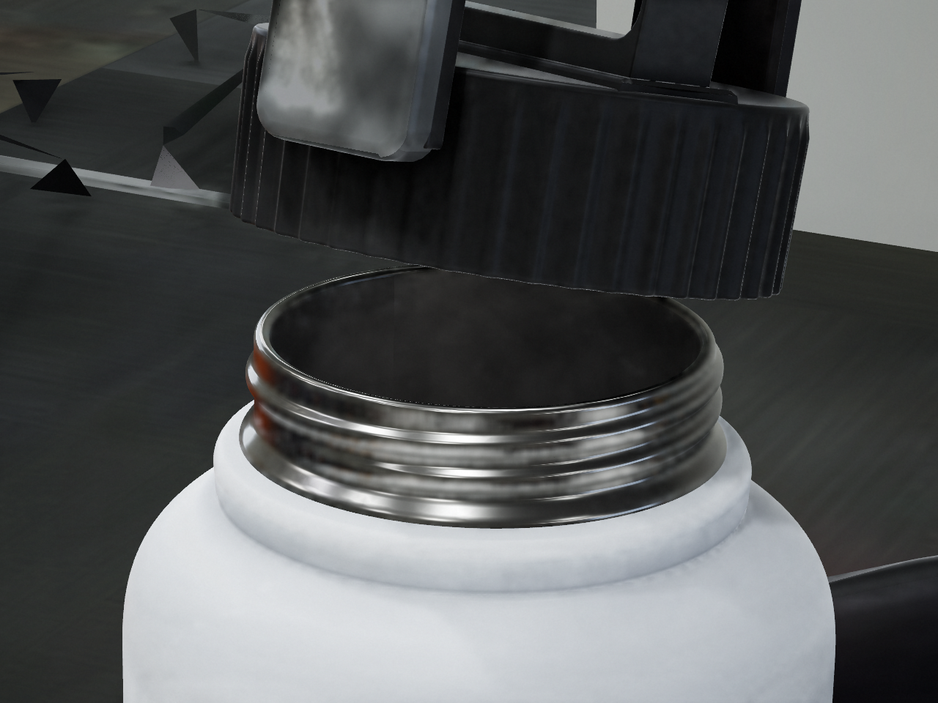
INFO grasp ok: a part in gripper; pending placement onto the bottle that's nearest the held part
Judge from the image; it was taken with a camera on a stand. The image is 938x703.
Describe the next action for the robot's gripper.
Swing the part's top 7 degrees left and 12 degrees towards the camera, pivoting on its bottom. Shift the part 2.2 mm left and 1.6 mm away from the camera. Then push it straight on.
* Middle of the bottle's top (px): [485, 330]
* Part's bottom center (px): [505, 251]
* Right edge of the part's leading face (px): [780, 292]
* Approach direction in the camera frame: [-0.02, 0.94, 0.33]
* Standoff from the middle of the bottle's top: 10.9 mm
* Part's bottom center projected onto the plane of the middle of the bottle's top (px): [502, 335]
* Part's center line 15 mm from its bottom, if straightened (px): [508, 133]
